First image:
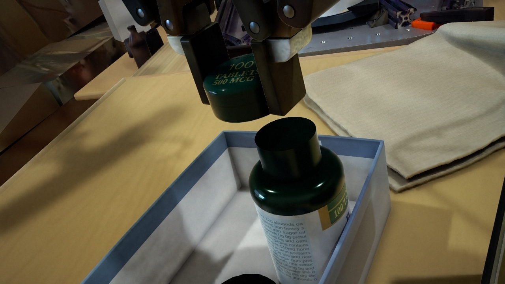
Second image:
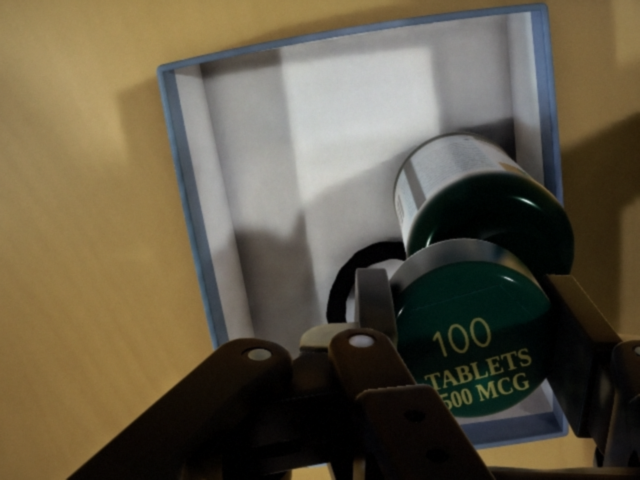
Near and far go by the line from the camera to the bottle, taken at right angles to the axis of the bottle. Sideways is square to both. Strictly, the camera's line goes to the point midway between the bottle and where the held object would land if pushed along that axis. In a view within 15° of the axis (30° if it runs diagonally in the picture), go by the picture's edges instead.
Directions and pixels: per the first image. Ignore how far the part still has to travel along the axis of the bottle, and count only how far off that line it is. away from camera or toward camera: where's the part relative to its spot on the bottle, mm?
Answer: away from camera, 10.2 mm

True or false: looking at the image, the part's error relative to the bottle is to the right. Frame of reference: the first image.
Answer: False
